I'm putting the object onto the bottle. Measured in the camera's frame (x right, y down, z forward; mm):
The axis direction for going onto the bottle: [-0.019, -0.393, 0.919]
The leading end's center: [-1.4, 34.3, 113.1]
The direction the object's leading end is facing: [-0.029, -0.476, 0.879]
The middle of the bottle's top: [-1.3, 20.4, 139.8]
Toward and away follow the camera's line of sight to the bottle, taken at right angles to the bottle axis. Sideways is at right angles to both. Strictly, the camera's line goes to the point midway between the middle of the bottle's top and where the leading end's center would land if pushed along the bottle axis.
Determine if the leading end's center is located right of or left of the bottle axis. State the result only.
left

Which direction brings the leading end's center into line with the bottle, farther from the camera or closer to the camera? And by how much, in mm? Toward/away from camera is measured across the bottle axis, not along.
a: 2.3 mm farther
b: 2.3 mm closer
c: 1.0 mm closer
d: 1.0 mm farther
b

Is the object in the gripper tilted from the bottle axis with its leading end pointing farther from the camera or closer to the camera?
closer

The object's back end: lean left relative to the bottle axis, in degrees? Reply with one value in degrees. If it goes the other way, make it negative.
-1
